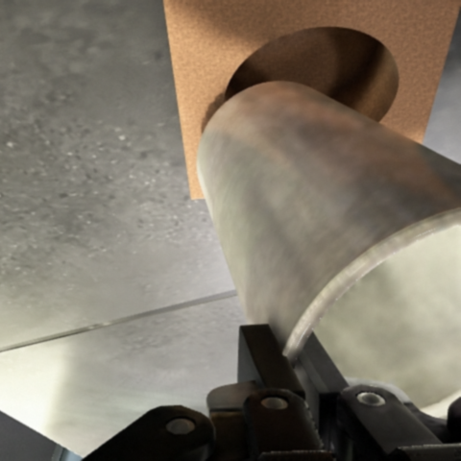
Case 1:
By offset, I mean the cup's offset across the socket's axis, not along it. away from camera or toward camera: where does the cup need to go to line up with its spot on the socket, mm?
toward camera, 11.5 mm

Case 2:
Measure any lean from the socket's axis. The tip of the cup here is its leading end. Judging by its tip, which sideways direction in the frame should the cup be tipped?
Right

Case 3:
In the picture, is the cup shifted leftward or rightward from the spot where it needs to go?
It's shifted leftward.

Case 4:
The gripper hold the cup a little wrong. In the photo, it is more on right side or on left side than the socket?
Left side

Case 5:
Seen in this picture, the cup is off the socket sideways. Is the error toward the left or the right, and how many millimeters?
Toward the left, 21.2 mm

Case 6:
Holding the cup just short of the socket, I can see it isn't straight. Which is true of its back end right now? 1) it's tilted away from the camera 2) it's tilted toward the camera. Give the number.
2

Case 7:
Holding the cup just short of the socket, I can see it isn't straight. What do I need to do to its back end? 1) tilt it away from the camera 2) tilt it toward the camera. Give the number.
1
